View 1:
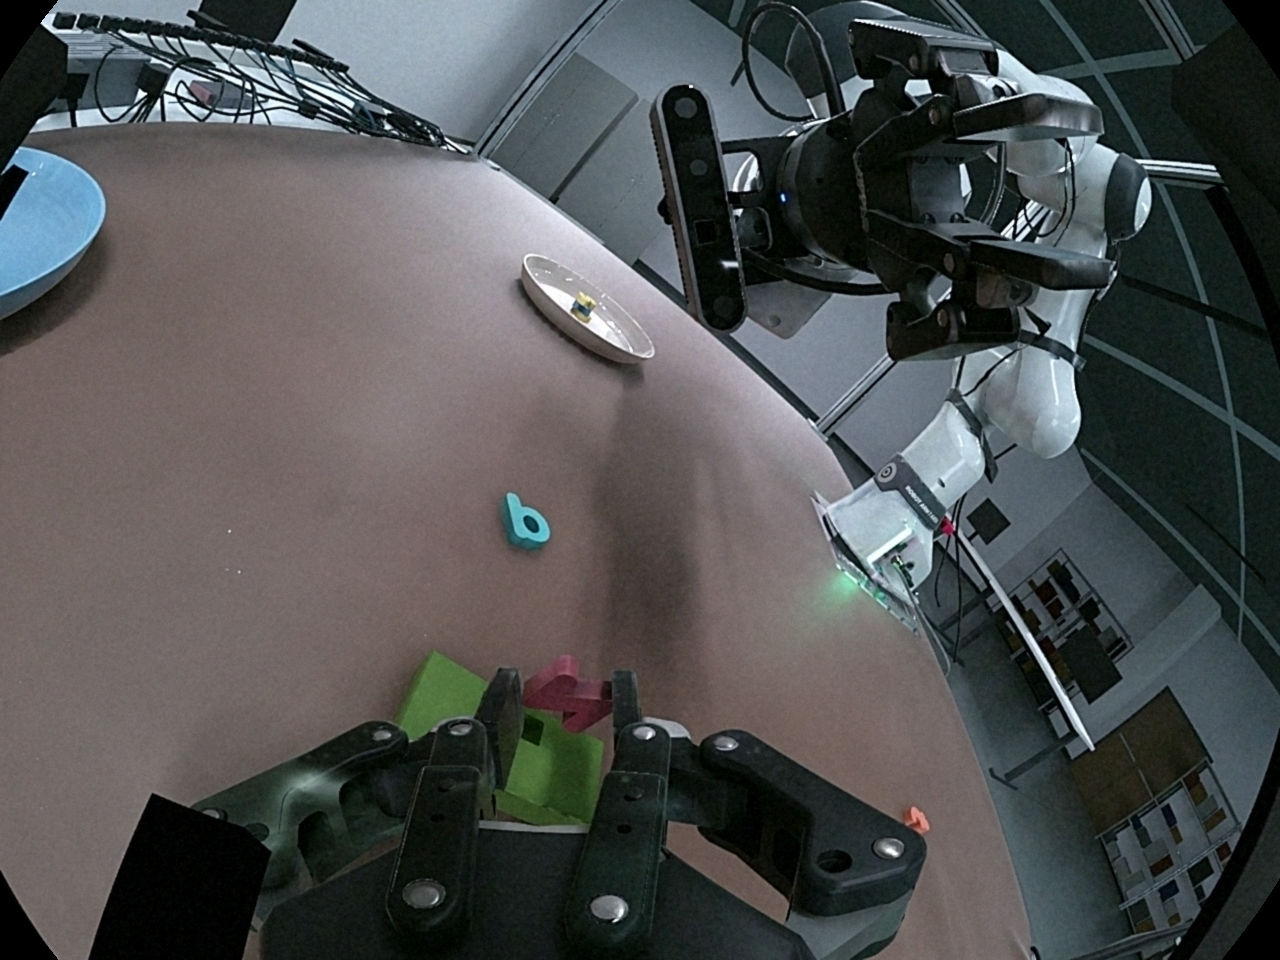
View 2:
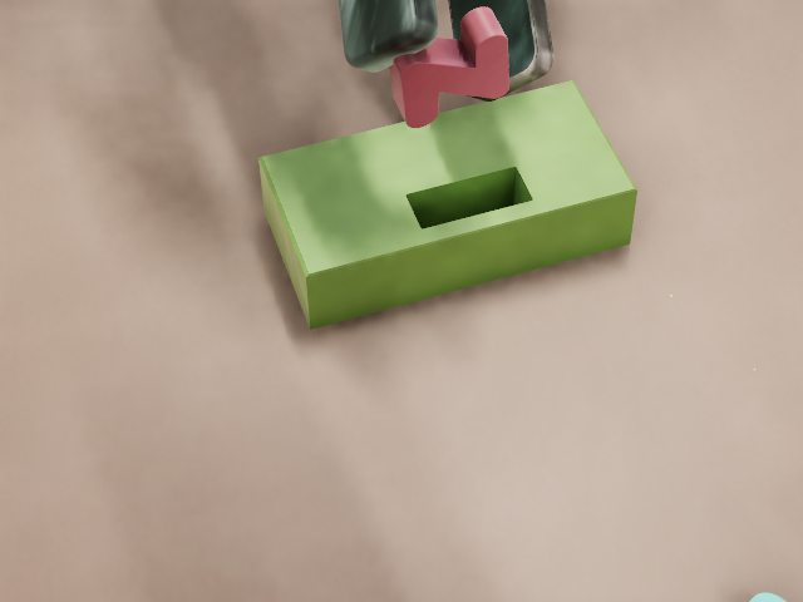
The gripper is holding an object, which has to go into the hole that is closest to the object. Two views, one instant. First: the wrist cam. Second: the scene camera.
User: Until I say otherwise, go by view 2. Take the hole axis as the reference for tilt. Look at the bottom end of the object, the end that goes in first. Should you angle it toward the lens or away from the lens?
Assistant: toward

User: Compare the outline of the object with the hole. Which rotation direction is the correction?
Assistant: Clockwise

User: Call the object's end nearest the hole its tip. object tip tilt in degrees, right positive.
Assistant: 2.6

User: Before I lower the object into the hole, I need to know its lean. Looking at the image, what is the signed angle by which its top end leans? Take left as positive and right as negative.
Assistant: 2.6°

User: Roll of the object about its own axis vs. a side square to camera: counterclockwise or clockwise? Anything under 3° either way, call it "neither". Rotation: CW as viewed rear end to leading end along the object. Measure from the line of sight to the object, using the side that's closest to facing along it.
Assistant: Counterclockwise

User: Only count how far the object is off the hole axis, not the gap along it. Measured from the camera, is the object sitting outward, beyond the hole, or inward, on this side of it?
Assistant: Outward

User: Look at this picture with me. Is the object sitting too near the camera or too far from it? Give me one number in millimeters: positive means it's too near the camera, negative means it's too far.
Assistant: -5.5 mm
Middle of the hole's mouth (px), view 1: (511, 719)
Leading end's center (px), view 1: (547, 711)
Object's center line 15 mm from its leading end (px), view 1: (577, 690)
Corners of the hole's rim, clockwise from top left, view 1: (484, 690), (544, 722), (539, 746), (475, 714)
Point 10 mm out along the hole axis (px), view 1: (524, 709)
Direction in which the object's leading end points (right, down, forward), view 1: [-0.71, 0.65, 0.27]
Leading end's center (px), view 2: (451, 100)
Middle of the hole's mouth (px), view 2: (469, 197)
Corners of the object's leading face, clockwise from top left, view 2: (396, 103), (492, 69), (507, 97), (410, 132)
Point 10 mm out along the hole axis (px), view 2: (470, 166)
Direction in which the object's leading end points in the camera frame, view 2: [0.06, 0.50, 0.86]
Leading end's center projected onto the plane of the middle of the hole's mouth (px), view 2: (450, 179)
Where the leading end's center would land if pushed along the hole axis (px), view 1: (512, 736)

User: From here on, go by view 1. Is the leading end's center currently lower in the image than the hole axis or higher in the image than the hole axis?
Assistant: Lower

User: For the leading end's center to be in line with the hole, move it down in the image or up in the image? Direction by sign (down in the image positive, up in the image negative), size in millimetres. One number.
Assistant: -5.3
